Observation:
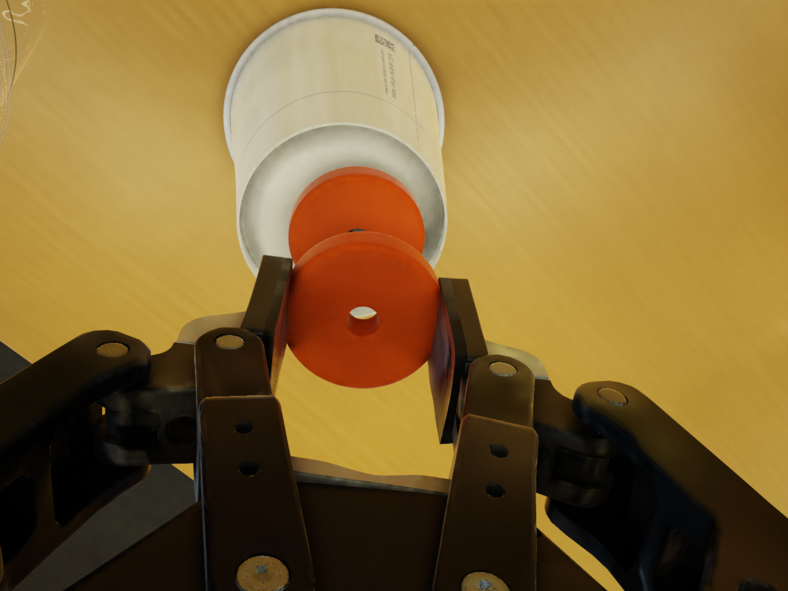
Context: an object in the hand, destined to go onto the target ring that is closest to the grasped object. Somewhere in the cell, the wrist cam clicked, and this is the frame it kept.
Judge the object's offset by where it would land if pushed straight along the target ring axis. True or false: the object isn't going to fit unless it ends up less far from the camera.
True
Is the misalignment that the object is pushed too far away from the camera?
Yes
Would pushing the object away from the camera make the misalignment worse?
Yes
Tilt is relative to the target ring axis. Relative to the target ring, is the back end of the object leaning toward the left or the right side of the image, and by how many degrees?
Toward the left side, 3 degrees
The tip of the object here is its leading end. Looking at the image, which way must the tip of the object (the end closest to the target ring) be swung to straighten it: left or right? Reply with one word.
left
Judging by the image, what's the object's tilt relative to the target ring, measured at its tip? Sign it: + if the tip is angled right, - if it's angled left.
3°
